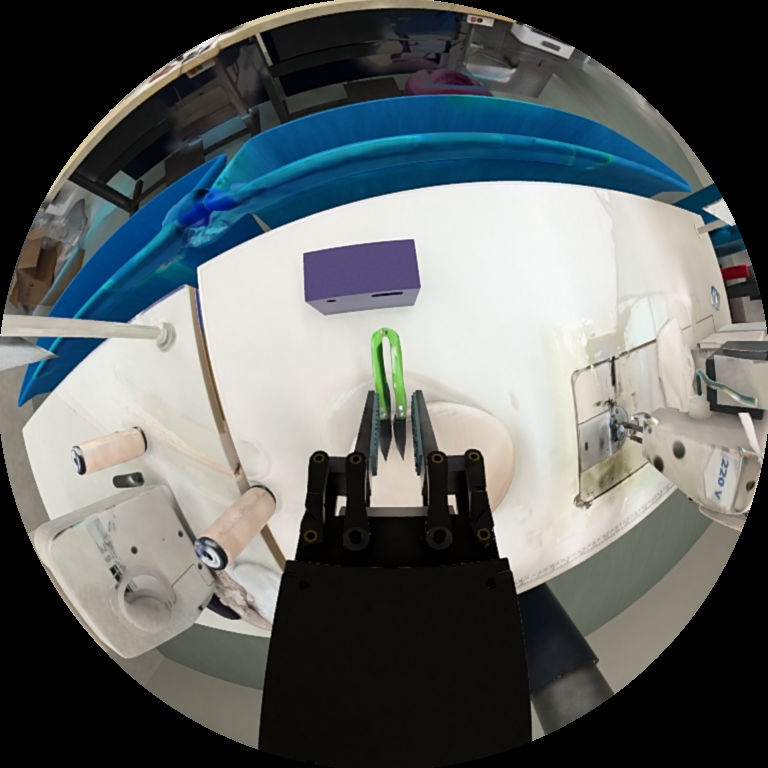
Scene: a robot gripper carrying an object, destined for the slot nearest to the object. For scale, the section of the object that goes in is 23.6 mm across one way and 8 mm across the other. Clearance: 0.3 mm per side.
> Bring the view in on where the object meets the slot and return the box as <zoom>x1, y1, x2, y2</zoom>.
<zoom>300, 230, 530, 460</zoom>
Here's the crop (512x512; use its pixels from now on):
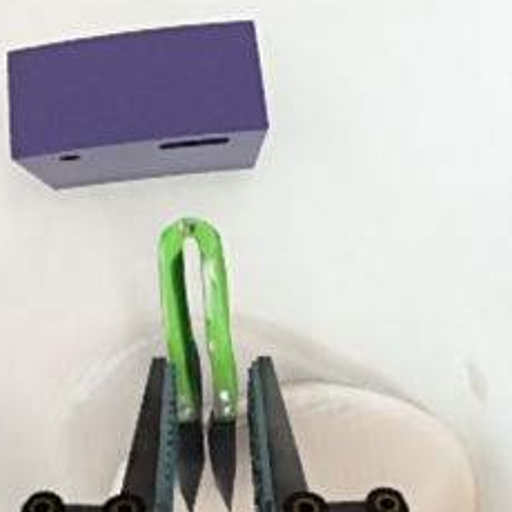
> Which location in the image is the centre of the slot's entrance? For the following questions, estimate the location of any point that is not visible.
[193, 143]
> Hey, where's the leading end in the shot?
[186, 218]
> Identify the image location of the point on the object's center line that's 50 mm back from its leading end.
[201, 364]
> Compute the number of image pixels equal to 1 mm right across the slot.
2.9
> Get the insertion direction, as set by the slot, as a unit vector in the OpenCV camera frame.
[-0.10, -0.99, -0.07]
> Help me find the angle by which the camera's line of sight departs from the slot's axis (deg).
75°
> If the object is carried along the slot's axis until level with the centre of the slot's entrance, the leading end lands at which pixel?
[179, 146]
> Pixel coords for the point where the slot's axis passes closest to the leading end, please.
[201, 216]
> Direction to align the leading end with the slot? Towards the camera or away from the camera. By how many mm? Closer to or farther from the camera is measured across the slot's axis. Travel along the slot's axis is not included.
Unclear from this view: somewhere between 13 mm towards and 0 mm. I'd look again from closer, or from another side.
